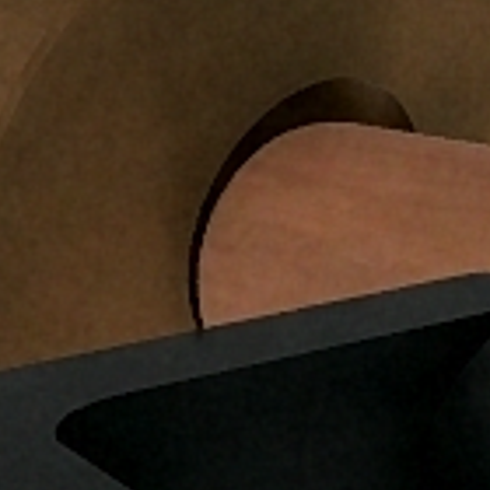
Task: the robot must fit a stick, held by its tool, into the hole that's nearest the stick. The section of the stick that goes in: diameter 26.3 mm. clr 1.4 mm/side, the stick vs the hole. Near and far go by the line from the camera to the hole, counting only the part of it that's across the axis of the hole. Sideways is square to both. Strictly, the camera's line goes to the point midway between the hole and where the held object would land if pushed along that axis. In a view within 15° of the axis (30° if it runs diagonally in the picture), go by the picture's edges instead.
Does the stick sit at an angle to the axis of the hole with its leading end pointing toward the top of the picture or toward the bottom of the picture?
Down
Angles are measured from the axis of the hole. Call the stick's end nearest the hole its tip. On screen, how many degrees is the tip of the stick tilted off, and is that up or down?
8°, down
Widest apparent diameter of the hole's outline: 316 px
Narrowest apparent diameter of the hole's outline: 201 px
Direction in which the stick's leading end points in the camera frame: [-0.66, -0.02, 0.75]
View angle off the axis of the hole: 50 degrees
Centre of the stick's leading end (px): [308, 260]
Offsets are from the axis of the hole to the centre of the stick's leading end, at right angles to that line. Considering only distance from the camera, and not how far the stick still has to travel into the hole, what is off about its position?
It is too close to the camera
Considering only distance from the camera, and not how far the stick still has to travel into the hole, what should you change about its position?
Move it farther from the camera
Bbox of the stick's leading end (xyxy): [189, 125, 416, 397]
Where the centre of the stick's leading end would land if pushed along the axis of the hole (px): [285, 247]
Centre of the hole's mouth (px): [310, 225]
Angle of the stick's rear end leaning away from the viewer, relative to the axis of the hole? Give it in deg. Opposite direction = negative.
-15
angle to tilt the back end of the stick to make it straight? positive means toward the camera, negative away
-15°
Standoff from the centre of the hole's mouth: 3 mm
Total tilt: 17 degrees
